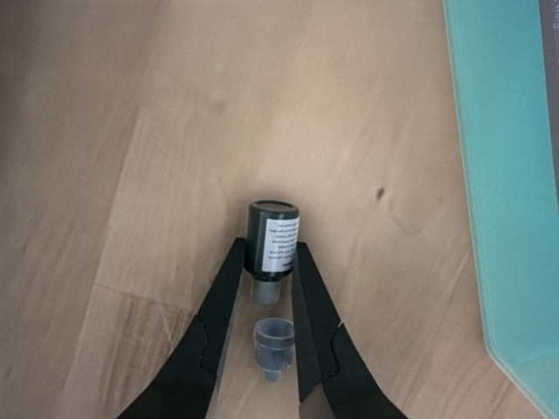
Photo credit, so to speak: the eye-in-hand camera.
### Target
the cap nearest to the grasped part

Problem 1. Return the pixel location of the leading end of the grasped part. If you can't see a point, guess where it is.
(264, 297)

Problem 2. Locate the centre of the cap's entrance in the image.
(276, 327)

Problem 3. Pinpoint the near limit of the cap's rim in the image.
(276, 337)

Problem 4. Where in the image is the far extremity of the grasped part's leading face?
(265, 290)

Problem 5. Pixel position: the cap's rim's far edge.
(276, 319)

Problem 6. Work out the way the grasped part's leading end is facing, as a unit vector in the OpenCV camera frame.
[-0.10, 0.96, 0.24]

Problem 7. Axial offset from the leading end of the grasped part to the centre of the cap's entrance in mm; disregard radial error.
12.1 mm

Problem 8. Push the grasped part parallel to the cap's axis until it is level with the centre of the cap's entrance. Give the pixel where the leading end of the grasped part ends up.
(262, 326)

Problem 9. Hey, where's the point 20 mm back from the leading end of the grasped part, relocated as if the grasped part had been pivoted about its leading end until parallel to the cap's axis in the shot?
(268, 246)

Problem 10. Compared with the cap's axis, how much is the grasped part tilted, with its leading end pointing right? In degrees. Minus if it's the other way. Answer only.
-1

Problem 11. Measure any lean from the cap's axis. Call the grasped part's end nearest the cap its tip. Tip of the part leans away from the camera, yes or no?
Yes

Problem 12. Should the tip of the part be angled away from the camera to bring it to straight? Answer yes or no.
no
